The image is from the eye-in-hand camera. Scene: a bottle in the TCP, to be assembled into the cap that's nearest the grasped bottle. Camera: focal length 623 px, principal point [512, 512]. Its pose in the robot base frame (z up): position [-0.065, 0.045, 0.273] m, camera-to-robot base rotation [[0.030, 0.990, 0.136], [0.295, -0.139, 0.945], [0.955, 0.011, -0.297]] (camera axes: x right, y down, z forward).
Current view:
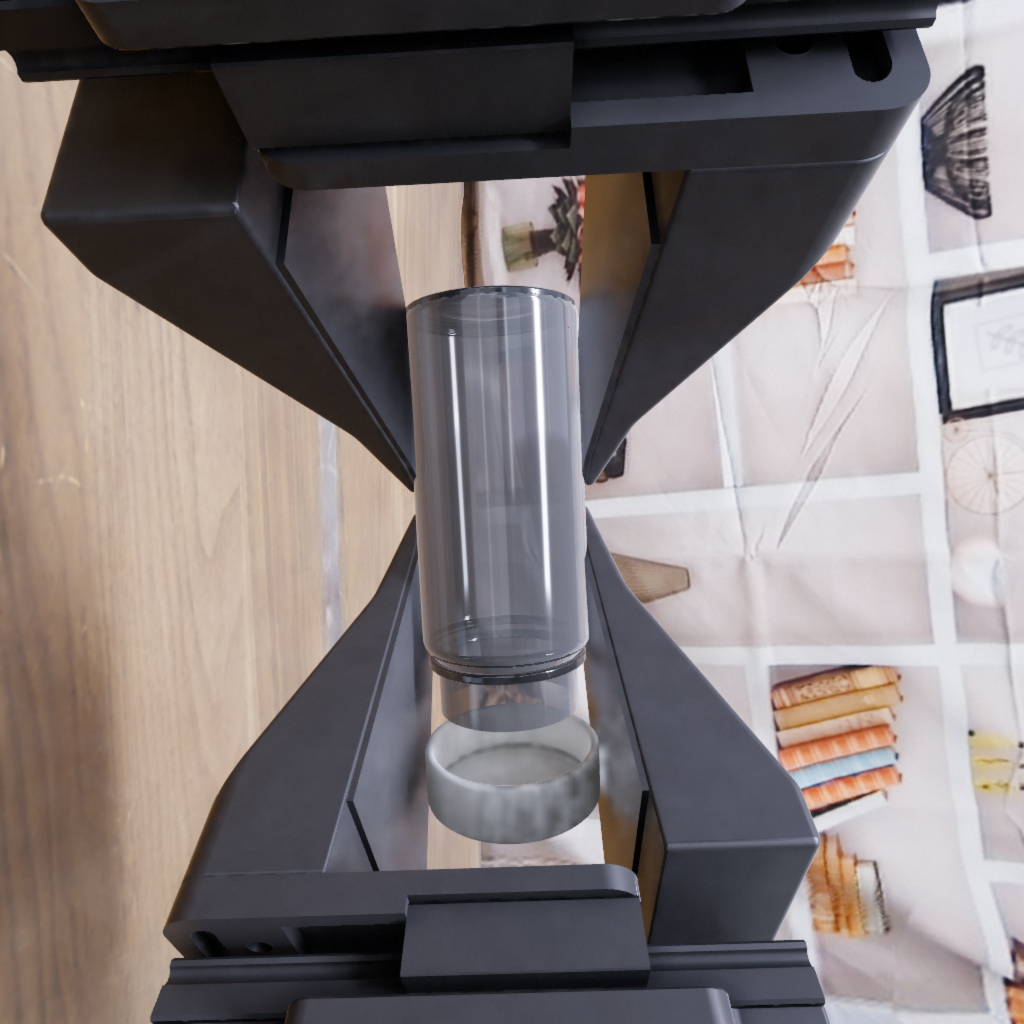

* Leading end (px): [510, 702]
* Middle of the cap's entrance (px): [511, 739]
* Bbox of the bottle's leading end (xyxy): [441, 679, 579, 732]
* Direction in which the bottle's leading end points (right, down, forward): [0.05, 1.00, 0.08]
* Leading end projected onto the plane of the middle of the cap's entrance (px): [510, 718]
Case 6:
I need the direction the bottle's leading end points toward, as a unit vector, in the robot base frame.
[1.00, -0.05, 0.03]
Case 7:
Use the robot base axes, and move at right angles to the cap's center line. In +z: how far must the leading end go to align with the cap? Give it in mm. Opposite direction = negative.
3.1
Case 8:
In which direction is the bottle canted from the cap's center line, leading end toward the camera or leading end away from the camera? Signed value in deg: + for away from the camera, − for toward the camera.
-3
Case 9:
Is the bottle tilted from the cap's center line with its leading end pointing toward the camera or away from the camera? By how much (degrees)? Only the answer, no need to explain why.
Toward, 3 degrees
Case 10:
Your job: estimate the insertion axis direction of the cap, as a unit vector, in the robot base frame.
[1.00, 0.00, 0.01]
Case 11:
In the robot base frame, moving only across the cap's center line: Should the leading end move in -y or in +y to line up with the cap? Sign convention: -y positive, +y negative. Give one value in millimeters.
9.2
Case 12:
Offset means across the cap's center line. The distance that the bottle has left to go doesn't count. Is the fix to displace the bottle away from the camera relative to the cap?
No
